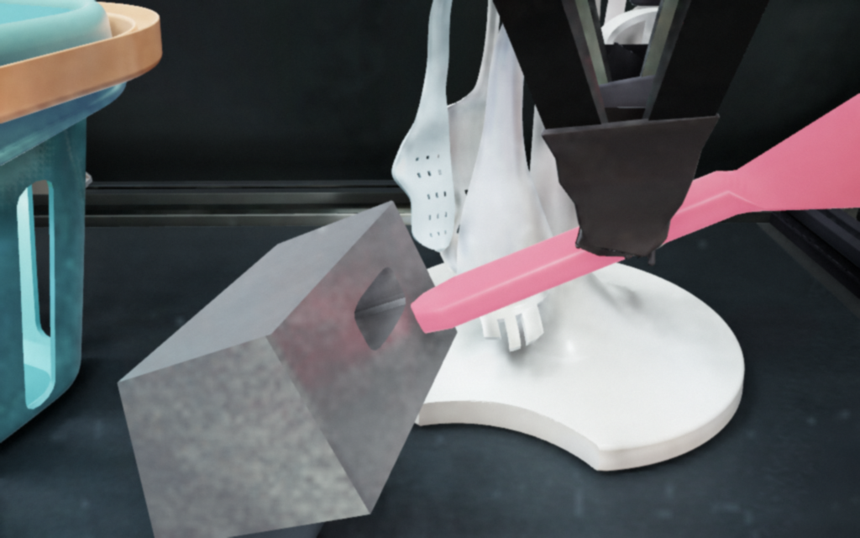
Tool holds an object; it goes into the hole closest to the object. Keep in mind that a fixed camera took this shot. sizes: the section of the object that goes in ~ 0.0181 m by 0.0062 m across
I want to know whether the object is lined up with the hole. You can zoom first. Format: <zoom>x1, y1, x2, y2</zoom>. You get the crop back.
<zoom>270, 140, 600, 470</zoom>
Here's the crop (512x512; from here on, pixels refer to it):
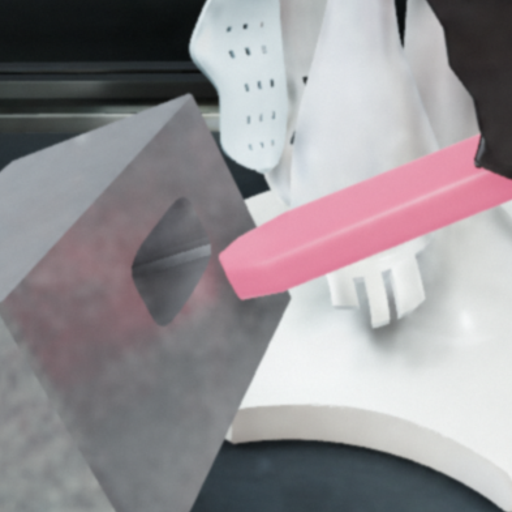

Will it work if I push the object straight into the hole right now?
Not yet. Swing the object's back end 3.2° down in the image, pivoting on its leading end. Shift the object 3.7 mm up in the image and 10.2 mm toward the camera. Then push it straight in.
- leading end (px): (230, 269)
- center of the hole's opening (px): (174, 259)
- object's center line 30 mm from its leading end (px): (421, 199)
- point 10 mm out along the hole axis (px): (237, 239)
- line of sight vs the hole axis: 60.6°
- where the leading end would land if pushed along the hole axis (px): (214, 274)
